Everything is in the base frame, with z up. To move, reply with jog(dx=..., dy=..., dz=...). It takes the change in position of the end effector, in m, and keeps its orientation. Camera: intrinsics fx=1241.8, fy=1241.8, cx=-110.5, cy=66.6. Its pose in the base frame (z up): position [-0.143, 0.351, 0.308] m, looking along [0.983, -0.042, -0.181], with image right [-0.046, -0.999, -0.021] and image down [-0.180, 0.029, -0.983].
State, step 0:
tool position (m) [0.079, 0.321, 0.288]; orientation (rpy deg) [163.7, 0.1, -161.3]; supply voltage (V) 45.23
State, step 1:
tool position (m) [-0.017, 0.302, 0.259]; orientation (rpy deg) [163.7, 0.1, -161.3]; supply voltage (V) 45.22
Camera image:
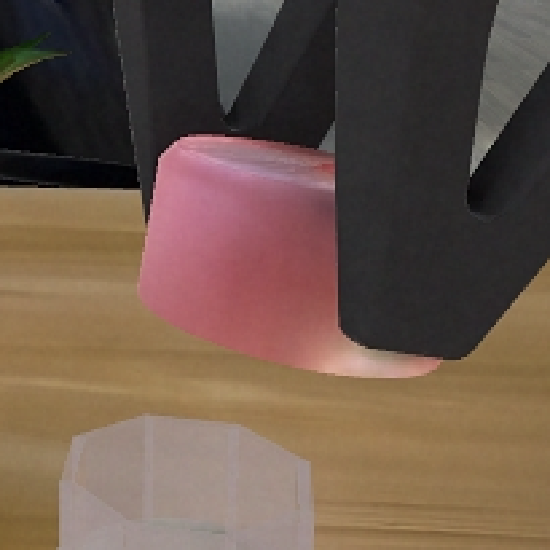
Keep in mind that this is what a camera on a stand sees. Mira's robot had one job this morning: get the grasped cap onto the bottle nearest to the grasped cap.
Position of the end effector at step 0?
[0.079, 0.321, 0.288]

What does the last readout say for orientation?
[163.7, 0.1, -161.3]

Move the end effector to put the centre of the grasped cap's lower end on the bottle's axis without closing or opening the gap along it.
jog(dx=-0.006, dy=0.012, dz=0.000)
